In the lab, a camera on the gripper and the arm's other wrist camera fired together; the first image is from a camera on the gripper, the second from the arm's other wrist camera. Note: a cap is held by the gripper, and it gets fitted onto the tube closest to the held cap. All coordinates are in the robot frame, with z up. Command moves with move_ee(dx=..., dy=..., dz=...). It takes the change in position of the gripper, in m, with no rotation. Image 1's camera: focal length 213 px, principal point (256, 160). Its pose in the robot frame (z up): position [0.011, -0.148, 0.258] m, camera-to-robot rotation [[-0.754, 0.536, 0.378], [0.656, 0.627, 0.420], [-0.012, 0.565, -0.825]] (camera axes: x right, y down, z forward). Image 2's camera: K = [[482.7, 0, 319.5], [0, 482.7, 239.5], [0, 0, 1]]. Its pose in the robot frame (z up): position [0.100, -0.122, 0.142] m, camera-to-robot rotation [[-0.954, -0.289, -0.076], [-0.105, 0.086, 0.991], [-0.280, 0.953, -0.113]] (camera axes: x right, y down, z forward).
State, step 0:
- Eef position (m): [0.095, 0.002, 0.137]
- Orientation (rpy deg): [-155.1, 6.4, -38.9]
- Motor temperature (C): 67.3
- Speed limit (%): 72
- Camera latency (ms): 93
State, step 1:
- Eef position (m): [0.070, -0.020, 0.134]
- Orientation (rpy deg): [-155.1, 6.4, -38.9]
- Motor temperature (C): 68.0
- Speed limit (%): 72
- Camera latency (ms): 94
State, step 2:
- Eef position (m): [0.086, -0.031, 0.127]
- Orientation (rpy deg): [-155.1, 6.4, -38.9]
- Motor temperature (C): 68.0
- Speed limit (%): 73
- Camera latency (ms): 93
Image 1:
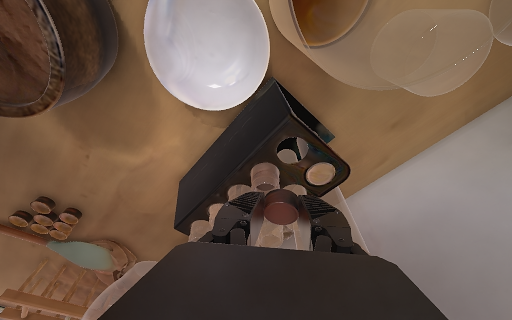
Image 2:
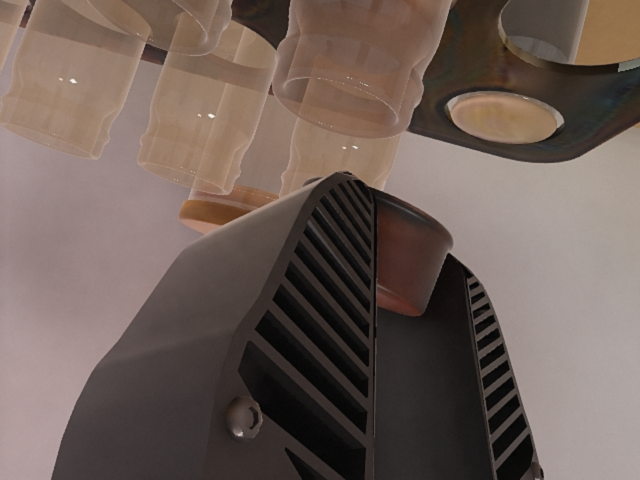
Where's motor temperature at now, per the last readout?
68.0 C
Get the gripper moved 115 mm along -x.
move_ee(dx=-0.115, dy=0.000, dz=0.000)
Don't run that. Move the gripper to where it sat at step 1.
move_ee(dx=-0.016, dy=0.011, dz=0.007)
